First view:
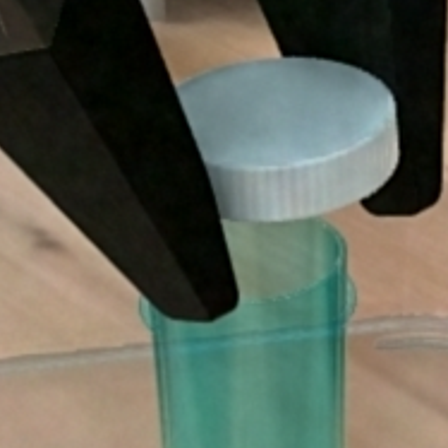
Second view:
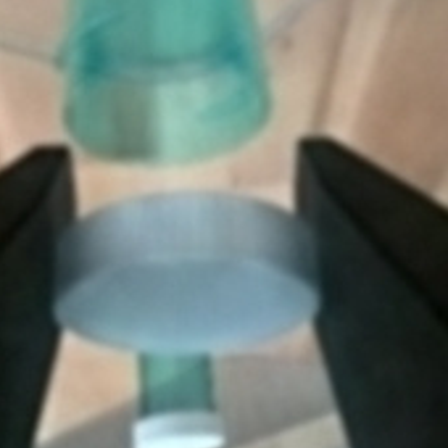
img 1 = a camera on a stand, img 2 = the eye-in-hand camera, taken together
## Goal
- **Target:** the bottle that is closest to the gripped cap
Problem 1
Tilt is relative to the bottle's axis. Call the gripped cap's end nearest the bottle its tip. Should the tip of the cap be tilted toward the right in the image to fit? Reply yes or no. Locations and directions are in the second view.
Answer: no
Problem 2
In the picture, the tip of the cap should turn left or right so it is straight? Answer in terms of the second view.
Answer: left
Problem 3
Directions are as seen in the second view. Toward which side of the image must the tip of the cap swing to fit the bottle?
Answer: Left
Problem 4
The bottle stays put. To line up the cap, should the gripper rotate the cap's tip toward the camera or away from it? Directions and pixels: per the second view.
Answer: Rotate the tip 1.6° toward the camera.
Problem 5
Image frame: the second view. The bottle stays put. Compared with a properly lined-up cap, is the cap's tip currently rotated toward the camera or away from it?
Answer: The tip is rotated 1.6° away from the camera.
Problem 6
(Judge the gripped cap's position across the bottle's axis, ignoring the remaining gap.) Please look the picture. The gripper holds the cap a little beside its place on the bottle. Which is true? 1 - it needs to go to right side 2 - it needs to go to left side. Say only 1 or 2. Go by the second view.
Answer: 2
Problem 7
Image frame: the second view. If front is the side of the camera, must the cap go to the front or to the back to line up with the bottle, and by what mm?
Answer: To the front, 4.9 mm.
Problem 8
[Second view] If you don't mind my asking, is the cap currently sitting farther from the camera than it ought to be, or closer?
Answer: farther
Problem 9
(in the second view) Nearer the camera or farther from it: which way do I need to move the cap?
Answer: Nearer the camera.
